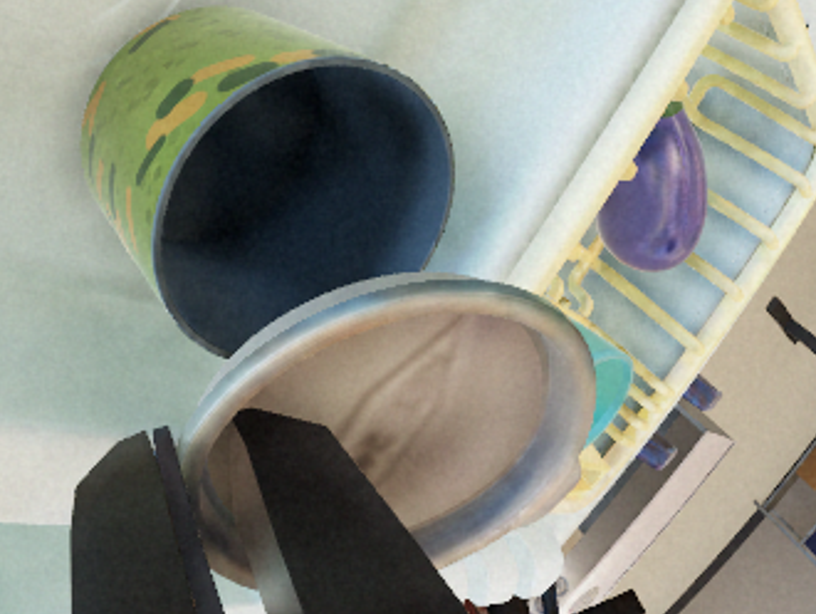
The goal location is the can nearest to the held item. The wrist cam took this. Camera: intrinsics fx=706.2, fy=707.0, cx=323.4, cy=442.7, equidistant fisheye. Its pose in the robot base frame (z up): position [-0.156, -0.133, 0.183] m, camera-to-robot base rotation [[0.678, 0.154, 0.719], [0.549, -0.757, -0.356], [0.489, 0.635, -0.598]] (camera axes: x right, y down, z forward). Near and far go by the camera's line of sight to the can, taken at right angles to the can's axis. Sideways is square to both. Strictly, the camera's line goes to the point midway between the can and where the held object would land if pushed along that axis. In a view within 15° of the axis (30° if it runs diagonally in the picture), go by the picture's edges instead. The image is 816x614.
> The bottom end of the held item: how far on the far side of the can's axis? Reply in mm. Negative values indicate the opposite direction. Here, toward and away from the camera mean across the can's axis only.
+4.4

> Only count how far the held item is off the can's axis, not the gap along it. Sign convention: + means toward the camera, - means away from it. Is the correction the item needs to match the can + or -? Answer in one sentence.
The correction is +.

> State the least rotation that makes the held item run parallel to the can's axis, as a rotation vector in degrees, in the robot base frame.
[-10, 9, 0]

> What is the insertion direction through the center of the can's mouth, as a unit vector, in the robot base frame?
[0.00, 0.00, -1.00]

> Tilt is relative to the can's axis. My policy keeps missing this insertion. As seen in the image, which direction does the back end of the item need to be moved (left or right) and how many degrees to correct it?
Right, 12 degrees

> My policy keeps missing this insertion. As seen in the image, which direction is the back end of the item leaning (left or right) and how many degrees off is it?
Left, 12 degrees
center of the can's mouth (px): x=318, y=224
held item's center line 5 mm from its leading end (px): x=392, y=456
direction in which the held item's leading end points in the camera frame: [-0.27, -0.72, 0.63]
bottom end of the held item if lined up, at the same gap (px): x=450, y=342
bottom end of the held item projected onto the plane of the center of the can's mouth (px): x=267, y=299
